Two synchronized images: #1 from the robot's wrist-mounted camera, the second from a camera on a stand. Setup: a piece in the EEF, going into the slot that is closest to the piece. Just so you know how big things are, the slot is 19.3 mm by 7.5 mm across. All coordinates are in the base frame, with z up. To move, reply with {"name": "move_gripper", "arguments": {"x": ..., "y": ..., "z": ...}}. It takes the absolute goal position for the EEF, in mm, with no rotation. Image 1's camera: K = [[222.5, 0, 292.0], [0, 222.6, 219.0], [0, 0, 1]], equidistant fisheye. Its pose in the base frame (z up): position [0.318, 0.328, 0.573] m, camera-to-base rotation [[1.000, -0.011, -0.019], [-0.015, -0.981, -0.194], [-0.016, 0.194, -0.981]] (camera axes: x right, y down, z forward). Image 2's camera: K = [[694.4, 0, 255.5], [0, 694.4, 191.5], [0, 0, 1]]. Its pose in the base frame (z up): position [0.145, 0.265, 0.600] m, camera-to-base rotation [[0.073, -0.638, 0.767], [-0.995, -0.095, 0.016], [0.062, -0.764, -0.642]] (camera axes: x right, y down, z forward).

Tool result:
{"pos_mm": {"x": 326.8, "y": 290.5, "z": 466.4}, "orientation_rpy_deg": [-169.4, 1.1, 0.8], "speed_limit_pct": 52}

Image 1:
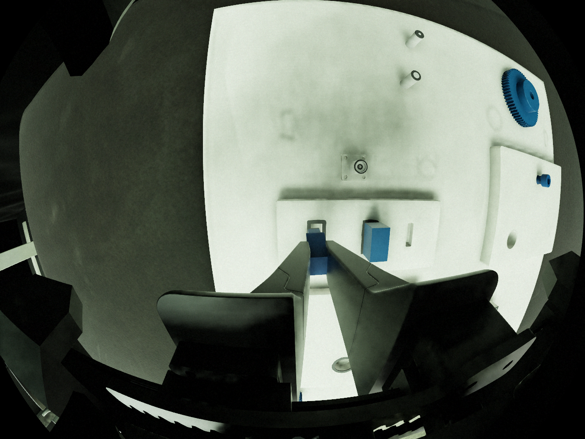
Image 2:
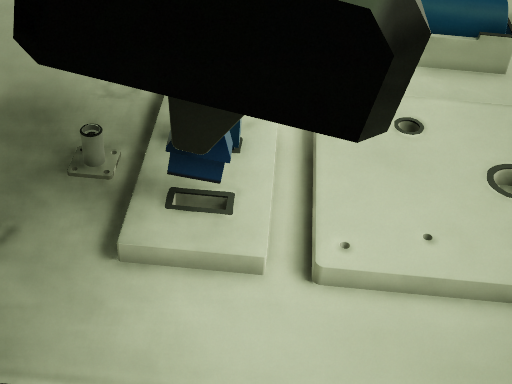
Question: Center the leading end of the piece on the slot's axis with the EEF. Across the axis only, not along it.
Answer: {"name": "move_gripper", "arguments": {"x": 329.8, "y": 288.9, "z": 466.4}}
